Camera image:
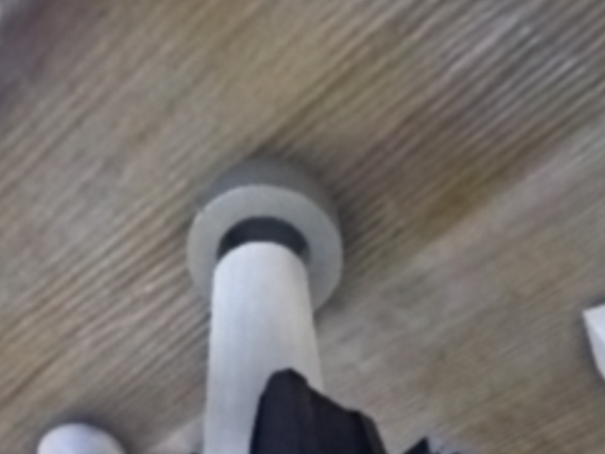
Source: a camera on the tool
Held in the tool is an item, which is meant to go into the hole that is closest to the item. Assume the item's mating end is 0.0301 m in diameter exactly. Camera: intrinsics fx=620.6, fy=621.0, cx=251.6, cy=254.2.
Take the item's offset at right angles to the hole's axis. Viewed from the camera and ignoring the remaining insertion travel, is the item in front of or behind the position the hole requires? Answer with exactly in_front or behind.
behind

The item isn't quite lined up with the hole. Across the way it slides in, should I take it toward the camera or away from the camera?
toward

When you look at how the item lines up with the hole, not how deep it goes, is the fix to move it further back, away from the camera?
No

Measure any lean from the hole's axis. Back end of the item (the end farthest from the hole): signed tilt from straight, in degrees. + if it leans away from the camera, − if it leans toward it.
7°

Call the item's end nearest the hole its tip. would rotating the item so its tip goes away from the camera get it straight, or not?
yes

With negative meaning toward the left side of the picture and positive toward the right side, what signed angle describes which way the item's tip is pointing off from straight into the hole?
-6°

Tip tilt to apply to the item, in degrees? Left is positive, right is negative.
-6°
